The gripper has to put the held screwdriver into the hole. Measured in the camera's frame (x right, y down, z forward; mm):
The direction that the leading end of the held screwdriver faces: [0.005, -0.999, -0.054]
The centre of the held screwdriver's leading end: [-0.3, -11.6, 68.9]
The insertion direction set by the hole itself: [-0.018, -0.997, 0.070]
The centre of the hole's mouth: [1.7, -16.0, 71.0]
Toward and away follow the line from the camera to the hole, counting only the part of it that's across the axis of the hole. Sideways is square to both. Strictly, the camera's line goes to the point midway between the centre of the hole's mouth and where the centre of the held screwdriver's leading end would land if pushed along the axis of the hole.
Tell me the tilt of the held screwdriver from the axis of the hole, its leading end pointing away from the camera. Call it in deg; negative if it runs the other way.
-7
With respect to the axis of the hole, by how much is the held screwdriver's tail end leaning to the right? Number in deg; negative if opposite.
-1
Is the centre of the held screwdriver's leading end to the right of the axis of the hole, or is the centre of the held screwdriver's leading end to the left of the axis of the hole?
Left
